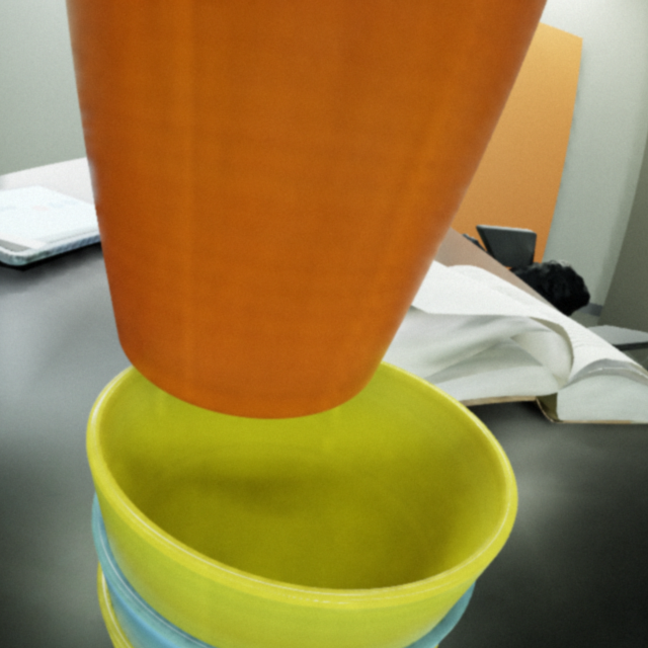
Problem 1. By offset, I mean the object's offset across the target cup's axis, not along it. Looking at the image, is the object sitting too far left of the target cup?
Yes

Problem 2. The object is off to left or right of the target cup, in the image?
Left

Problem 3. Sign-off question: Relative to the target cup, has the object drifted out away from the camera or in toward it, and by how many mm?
Out away from the camera, 23.3 mm

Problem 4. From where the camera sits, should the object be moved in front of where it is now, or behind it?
in front

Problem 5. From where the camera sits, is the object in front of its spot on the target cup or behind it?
behind

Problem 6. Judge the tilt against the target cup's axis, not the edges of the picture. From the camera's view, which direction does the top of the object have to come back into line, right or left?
Left

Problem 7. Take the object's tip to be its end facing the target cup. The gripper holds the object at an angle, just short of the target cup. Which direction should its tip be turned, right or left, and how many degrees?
Right, 2 degrees

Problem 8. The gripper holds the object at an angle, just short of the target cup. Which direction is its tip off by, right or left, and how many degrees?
Left, 2 degrees

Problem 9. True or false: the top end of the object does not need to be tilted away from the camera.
False

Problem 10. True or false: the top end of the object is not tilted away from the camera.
True

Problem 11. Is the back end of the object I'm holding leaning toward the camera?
Yes.
